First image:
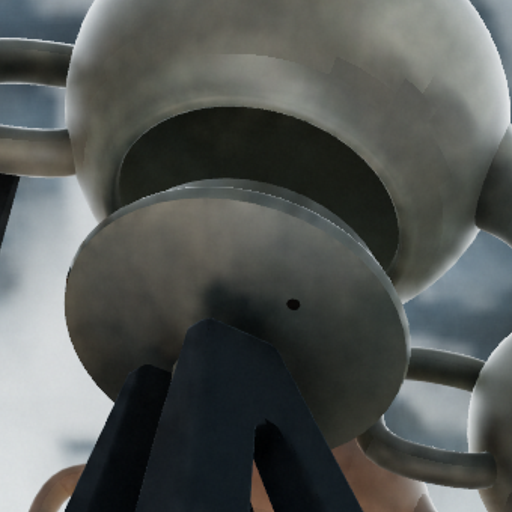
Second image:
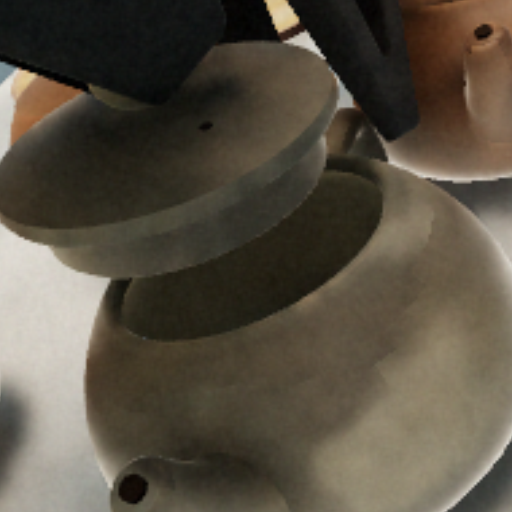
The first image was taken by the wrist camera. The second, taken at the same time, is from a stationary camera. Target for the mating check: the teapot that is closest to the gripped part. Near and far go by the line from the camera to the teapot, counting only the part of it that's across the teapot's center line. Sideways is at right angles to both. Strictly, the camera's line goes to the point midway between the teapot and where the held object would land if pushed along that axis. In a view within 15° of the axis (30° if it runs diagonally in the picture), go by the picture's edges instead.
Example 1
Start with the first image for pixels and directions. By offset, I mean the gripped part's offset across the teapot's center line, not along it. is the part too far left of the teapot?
no
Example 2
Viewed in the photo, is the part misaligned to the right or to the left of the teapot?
Right
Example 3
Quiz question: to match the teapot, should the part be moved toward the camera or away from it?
Toward it
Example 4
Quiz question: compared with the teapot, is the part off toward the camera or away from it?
Away from it
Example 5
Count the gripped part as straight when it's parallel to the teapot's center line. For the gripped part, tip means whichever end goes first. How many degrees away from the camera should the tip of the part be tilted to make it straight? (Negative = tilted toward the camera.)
-6.1°
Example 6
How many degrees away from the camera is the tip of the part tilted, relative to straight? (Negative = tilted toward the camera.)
6.1°
